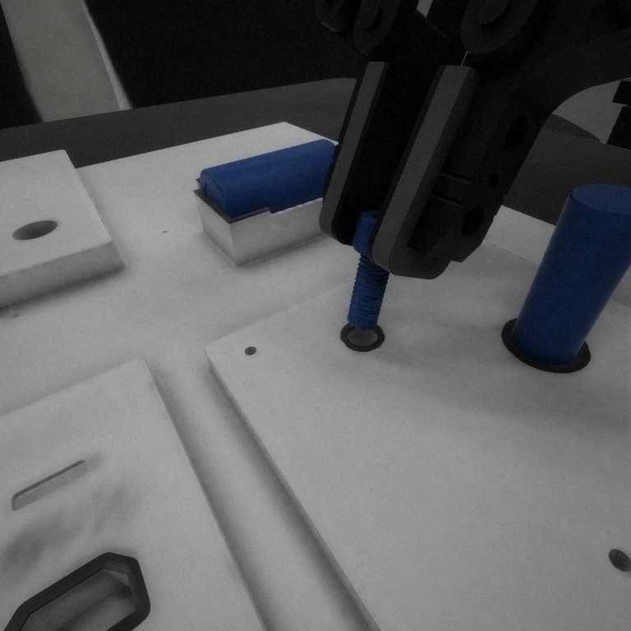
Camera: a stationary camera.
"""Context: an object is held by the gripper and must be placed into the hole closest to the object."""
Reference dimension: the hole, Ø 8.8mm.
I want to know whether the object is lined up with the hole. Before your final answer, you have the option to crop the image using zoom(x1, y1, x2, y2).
zoom(300, 230, 470, 400)
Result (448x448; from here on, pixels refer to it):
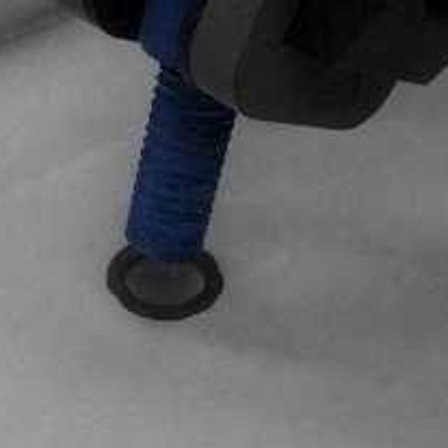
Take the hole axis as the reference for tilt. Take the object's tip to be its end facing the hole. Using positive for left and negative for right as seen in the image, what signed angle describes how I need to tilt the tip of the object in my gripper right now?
-8.6°
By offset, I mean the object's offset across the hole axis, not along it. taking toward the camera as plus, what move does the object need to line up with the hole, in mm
-2.8 mm
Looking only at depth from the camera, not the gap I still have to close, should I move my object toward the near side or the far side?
Toward the far side.
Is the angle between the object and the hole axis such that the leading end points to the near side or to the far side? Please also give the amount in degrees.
near side, 12.0 degrees
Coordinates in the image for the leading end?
[162, 242]
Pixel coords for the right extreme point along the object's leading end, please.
[202, 250]
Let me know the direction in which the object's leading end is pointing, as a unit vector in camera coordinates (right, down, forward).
[-0.13, 0.86, 0.50]
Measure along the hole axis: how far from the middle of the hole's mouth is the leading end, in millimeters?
7.5 mm
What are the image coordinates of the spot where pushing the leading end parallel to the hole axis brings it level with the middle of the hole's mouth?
[160, 294]
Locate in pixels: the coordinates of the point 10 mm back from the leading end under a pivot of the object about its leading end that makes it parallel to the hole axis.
[166, 165]
